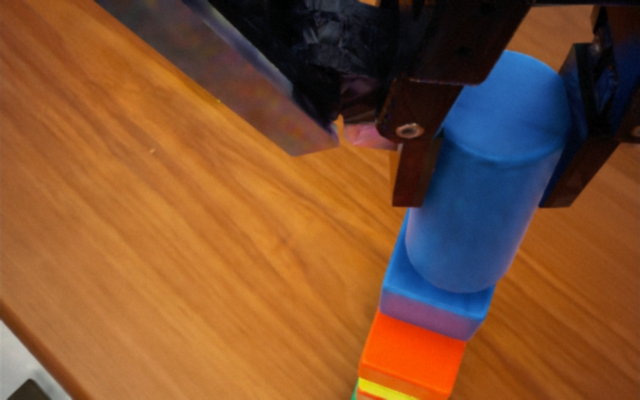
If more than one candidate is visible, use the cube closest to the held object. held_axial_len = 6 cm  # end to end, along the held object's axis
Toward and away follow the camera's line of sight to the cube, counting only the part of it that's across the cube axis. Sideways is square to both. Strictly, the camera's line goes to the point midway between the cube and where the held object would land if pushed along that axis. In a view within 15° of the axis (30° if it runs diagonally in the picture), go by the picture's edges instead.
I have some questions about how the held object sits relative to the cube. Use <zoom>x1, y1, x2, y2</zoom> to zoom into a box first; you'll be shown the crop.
<zoom>280, 70, 600, 390</zoom>
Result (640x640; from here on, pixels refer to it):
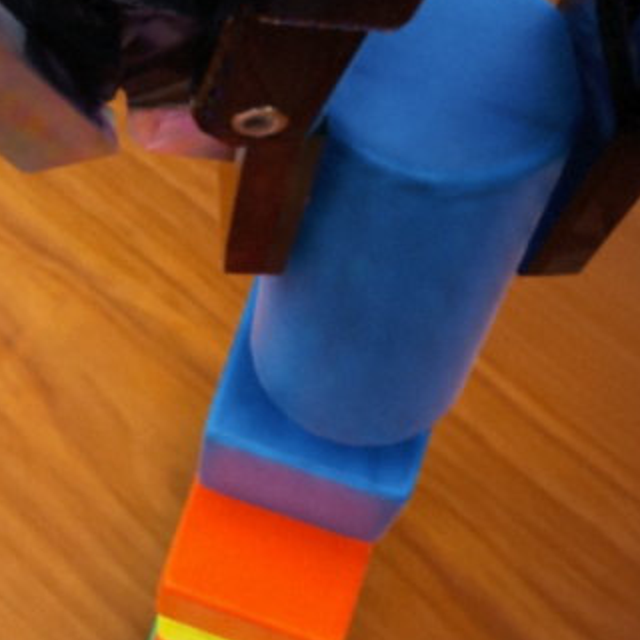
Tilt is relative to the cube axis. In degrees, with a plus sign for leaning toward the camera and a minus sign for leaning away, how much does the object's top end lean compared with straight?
-9°
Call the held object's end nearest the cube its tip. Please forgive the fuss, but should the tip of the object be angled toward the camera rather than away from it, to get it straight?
No
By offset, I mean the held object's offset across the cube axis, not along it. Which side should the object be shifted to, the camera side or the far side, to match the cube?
The camera side, 3.2 mm.
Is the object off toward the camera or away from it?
away
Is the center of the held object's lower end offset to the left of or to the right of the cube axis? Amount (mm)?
right, 1.6 mm
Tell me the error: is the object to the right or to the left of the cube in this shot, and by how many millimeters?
To the right, 1.6 millimeters
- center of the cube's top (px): [335, 371]
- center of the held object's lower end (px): [358, 347]
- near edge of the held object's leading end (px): [319, 438]
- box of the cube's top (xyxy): [200, 247, 466, 505]
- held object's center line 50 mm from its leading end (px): [426, 129]
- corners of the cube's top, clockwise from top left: [264, 247], [466, 311], [412, 505], [200, 433]
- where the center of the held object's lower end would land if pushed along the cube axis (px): [354, 356]
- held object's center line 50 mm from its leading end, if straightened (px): [426, 192]
